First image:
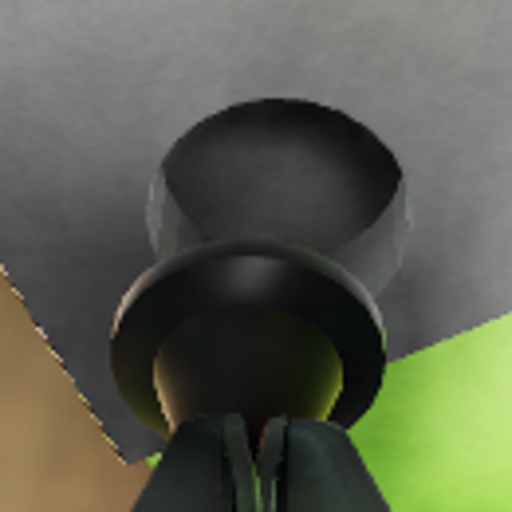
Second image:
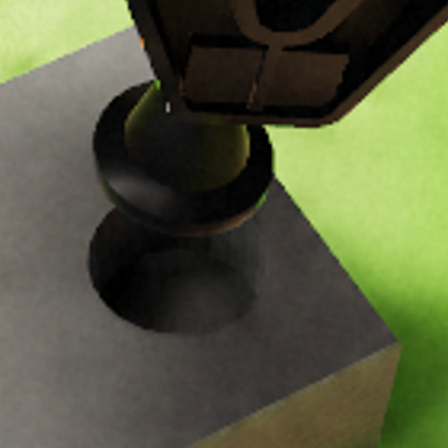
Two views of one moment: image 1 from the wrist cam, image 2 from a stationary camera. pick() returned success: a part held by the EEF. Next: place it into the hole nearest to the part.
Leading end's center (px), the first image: (249, 333)
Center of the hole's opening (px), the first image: (279, 219)
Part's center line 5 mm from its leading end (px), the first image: (247, 390)
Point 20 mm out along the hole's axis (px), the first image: (273, 383)
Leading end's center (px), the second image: (179, 170)
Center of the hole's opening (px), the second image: (177, 258)
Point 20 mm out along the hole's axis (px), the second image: (178, 113)
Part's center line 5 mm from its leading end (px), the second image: (189, 130)
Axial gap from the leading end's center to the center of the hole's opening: 15 mm
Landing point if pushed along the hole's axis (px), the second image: (178, 271)
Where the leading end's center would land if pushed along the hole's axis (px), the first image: (256, 219)
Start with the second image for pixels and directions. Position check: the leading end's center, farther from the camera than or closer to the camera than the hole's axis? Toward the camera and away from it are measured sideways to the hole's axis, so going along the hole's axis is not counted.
Closer
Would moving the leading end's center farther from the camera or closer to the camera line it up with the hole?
Farther
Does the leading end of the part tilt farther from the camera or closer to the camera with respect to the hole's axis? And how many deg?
Closer, 1 degree
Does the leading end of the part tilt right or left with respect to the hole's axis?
Left
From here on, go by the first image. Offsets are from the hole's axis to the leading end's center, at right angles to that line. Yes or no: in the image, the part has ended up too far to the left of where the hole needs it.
Yes
